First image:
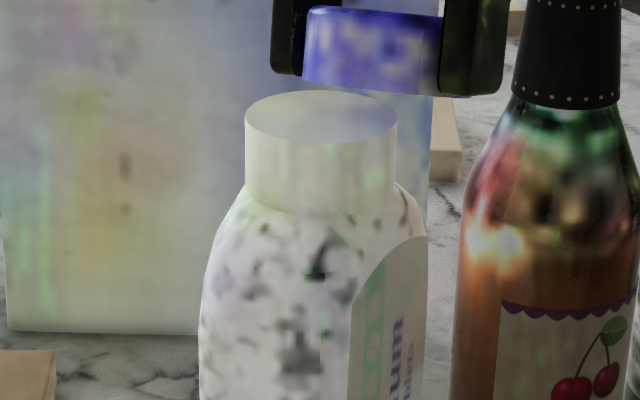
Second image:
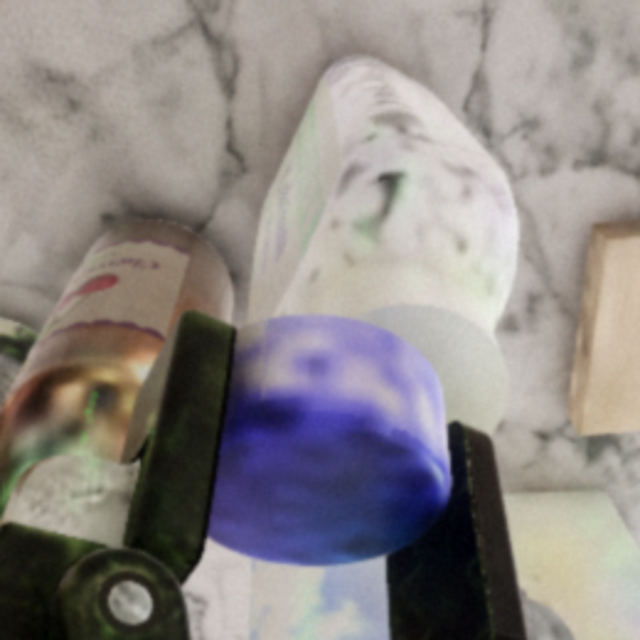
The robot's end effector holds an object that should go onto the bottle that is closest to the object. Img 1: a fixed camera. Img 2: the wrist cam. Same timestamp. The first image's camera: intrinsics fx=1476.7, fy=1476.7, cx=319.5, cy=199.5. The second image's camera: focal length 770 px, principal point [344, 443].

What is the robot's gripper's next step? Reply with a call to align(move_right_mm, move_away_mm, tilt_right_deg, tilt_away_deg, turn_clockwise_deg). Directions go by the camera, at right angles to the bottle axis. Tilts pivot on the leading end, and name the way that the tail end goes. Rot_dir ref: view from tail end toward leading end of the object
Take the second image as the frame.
align(14.1, 7.0, 6, -17, 0)
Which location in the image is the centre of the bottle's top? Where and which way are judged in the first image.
[320, 115]
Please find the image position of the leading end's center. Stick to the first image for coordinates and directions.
[386, 89]
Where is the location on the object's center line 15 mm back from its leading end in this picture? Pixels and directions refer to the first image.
[393, 24]
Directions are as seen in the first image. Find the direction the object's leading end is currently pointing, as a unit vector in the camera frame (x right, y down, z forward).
[-0.10, 0.99, 0.11]
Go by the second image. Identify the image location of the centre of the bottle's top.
[402, 403]
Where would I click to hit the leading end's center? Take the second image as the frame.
[313, 407]
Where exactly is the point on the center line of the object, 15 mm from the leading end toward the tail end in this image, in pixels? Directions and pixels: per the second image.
[309, 489]
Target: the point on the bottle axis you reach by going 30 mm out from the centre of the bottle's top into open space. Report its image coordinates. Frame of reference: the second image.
[428, 521]
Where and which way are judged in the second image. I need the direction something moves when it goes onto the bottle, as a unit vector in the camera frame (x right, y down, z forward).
[-0.06, -0.57, 0.82]
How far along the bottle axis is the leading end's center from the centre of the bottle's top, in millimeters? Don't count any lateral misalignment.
8.7 mm
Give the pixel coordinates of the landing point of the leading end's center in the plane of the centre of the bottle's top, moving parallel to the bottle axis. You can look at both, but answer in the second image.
[312, 378]
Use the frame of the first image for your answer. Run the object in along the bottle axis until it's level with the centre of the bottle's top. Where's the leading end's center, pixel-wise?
[384, 124]
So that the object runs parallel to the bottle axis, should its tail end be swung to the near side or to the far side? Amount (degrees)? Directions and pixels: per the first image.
near side, 18 deg
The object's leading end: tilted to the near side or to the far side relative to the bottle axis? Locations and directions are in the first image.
near side
